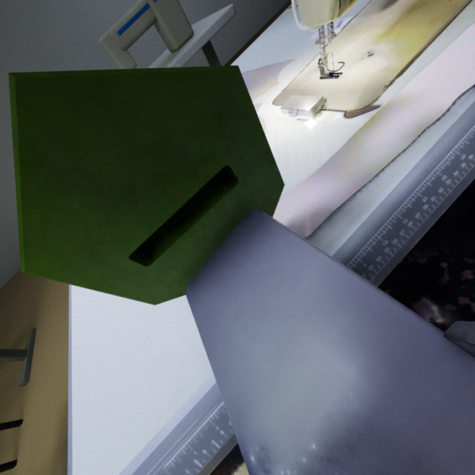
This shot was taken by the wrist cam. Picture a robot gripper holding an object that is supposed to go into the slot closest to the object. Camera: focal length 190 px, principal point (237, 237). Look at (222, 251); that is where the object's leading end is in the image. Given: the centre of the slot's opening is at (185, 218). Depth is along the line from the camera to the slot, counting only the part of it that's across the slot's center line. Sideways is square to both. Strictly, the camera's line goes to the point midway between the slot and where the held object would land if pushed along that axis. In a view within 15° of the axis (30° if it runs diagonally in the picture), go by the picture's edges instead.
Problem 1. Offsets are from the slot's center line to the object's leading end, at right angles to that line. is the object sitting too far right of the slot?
yes
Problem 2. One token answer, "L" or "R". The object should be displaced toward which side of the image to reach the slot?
L
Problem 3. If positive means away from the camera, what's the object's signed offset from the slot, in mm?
+34.6 mm
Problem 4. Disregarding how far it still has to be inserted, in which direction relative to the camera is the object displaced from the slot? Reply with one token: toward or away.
away
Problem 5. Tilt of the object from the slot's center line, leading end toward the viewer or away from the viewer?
Away
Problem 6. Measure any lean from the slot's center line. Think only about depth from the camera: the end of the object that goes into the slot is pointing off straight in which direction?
Away from the camera
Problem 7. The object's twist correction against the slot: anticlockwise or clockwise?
The twist correction is clockwise.
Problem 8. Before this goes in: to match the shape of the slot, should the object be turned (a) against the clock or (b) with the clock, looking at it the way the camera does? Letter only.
b
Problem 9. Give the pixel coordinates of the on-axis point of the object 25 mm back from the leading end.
(238, 272)
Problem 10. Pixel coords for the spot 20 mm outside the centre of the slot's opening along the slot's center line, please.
(197, 236)
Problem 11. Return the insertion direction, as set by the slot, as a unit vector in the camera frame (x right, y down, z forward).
[-0.51, -0.57, 0.65]
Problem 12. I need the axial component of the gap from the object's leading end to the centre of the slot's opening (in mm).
9.9
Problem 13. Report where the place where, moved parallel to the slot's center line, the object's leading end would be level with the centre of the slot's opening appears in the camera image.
(216, 243)
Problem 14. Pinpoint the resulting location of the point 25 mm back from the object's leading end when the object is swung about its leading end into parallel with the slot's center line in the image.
(240, 275)
